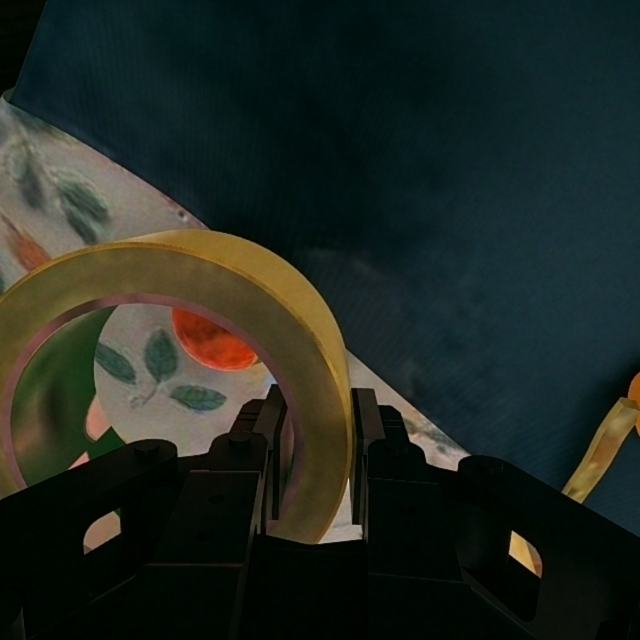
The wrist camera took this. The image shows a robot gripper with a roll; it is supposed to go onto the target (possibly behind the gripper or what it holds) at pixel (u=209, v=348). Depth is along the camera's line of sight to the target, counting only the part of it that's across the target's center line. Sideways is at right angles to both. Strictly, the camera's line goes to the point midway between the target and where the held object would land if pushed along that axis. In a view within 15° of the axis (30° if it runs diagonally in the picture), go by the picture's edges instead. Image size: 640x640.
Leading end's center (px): (199, 380)
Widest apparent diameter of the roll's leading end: 302 px
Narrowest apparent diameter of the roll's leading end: 277 px
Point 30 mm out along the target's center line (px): (177, 402)
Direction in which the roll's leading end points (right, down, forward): [0.04, -0.23, 0.97]
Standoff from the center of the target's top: 24 mm
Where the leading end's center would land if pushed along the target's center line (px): (223, 338)
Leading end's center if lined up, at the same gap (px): (184, 390)
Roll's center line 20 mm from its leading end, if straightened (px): (175, 423)
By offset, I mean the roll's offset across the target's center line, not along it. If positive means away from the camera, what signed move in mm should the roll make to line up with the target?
+8 mm
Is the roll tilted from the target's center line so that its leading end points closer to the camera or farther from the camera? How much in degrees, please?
24° farther
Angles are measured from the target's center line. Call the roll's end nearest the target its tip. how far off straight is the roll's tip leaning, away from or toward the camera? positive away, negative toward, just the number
+24°
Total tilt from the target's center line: 25°
